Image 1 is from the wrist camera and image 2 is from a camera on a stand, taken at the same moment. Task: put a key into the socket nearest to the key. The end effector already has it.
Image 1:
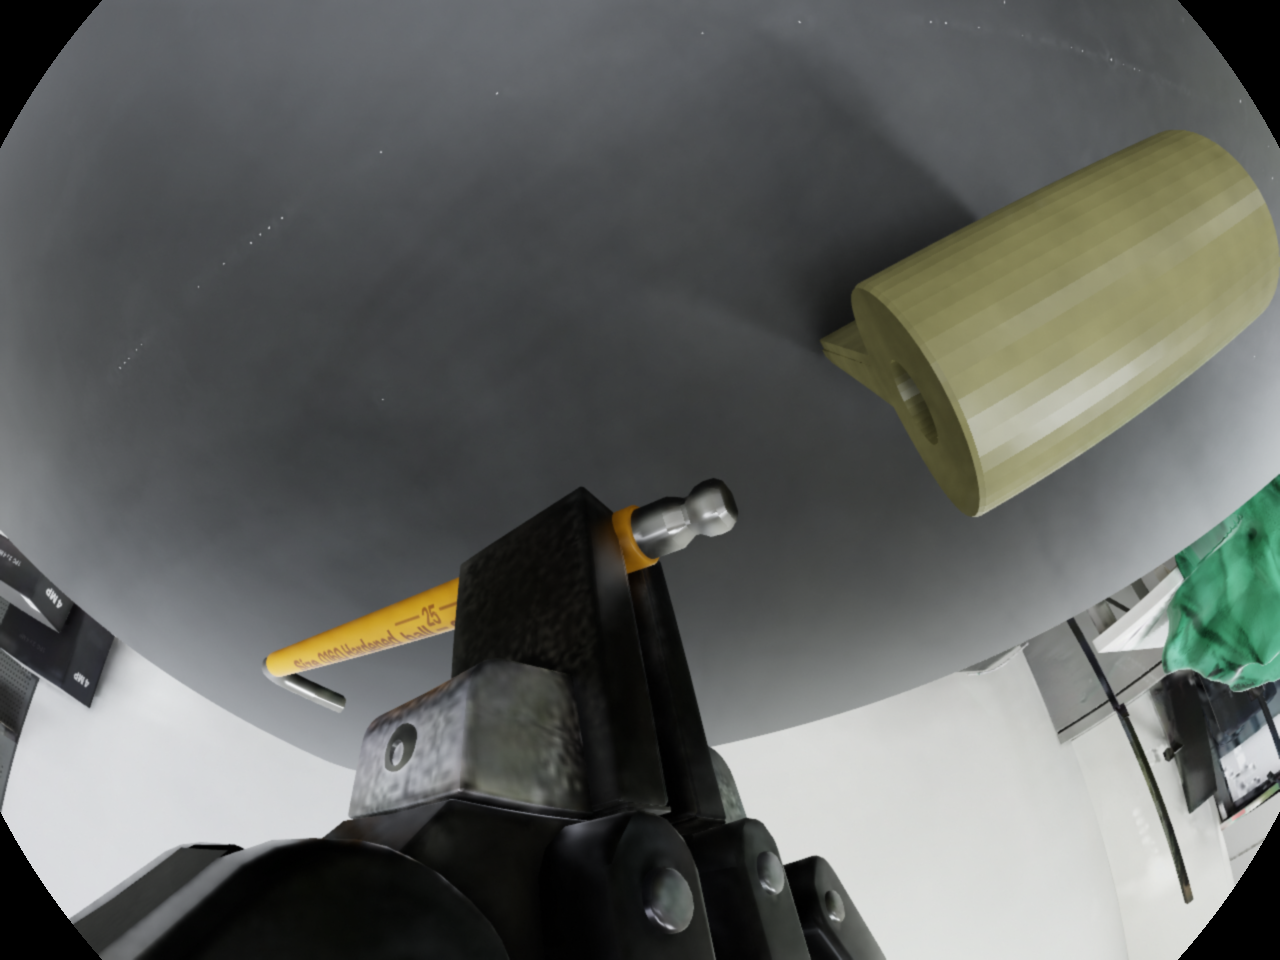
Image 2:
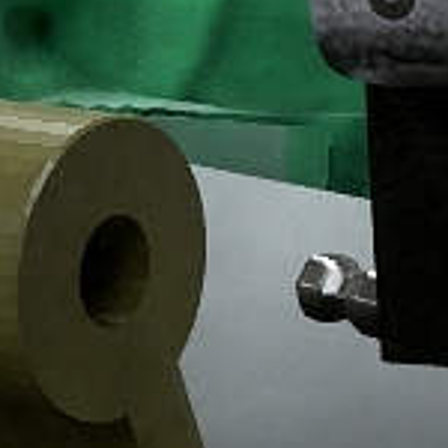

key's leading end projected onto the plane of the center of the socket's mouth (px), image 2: (99, 250)
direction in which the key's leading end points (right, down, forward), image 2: [-0.79, -0.23, 0.57]
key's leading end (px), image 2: (310, 282)
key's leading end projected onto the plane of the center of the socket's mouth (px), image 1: (919, 399)
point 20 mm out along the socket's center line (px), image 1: (764, 483)
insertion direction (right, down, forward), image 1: [0.82, -0.45, -0.34]
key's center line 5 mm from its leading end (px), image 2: (356, 295)
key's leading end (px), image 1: (729, 500)
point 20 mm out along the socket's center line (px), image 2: (289, 298)
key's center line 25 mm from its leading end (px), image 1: (559, 567)
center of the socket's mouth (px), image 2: (115, 271)

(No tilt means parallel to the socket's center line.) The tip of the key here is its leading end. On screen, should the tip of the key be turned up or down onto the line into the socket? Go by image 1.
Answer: up

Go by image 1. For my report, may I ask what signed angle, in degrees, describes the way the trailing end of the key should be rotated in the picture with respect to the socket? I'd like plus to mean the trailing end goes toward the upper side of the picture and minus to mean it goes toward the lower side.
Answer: -5°
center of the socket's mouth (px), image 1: (914, 402)

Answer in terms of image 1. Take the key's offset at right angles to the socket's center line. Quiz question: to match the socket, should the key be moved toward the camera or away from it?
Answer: Away from it

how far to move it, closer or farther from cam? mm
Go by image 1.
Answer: farther, 3.3 mm
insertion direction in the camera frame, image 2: [-0.80, -0.13, 0.58]

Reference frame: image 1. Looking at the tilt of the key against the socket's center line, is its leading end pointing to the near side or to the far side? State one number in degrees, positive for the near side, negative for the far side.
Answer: 4
